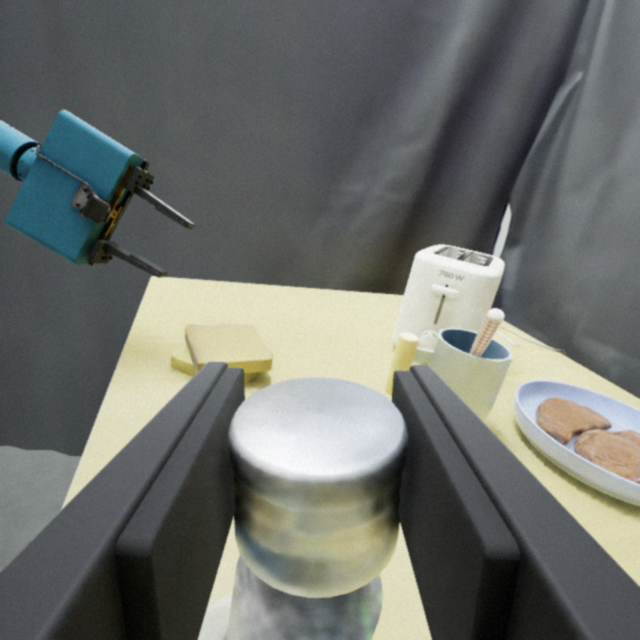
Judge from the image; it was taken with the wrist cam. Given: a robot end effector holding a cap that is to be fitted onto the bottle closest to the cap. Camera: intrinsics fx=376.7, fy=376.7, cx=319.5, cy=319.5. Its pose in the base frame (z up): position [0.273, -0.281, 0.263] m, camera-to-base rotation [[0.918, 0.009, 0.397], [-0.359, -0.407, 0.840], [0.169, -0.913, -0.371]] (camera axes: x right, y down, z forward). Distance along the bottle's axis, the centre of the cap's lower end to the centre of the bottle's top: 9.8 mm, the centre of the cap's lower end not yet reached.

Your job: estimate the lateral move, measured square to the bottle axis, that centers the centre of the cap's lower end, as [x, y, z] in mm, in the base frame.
[-0.8, -3.1, 0.0]
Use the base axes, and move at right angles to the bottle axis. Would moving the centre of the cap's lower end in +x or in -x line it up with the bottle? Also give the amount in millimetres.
0.8 mm -x
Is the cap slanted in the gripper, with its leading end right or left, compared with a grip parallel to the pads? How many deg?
0 deg
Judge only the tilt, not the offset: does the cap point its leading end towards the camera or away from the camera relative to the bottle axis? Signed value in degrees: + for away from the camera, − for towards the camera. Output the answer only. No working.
-3
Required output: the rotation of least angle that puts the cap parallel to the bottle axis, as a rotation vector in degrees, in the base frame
[7, 6, 0]
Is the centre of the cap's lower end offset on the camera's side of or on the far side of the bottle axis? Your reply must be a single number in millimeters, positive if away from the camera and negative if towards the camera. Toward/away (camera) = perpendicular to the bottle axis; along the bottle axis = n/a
3.0
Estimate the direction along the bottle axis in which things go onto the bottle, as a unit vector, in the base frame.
[0.00, 0.00, -1.00]
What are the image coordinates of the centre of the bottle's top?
(309, 575)
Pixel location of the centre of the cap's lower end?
(316, 522)
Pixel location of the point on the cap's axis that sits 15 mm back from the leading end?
(318, 452)
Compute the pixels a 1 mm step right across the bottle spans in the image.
5.5
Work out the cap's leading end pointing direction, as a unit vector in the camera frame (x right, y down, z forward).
[-0.02, 0.95, 0.30]
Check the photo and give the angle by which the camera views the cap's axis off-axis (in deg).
44
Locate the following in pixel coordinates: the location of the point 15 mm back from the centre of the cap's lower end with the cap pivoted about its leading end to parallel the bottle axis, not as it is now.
(331, 457)
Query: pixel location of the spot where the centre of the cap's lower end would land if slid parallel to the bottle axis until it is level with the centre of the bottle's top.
(308, 558)
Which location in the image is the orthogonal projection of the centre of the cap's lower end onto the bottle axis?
(318, 538)
